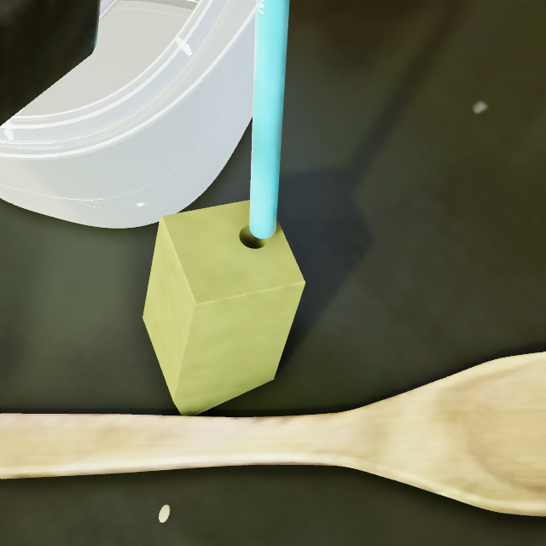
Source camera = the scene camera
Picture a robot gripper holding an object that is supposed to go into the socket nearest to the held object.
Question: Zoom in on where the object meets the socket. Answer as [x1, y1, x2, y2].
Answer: [200, 180, 300, 280]
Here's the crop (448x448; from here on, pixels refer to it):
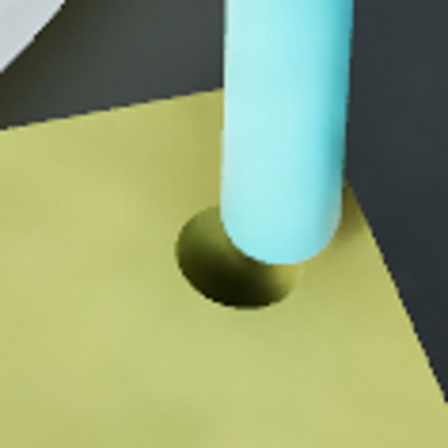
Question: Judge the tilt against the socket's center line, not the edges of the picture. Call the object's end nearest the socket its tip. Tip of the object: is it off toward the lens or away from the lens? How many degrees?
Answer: Away from the lens, 6°
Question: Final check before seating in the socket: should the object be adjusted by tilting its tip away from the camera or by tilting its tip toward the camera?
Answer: It should be adjusted by tilting its tip 6° toward the camera.
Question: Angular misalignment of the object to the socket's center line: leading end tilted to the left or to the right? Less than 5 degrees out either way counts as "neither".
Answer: Right
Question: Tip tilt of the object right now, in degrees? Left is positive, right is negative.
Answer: -7°
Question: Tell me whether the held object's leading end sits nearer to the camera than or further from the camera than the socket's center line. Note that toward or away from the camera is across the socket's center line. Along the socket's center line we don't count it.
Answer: Further
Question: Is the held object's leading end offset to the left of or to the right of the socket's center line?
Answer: Right
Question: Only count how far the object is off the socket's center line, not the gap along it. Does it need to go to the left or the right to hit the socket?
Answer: left
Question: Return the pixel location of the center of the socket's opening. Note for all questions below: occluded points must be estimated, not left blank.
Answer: (239, 256)
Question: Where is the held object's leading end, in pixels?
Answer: (280, 221)
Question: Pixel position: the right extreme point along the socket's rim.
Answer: (302, 273)
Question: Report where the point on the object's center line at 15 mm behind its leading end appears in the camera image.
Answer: (286, 78)
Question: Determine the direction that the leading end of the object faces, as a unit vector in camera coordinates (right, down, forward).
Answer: [-0.03, 0.52, 0.85]
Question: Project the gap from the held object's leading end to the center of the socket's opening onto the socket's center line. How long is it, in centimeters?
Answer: 0.2 cm
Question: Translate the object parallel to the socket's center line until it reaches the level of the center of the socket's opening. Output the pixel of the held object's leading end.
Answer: (274, 243)
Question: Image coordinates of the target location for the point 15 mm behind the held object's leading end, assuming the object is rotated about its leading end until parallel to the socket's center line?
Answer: (322, 65)
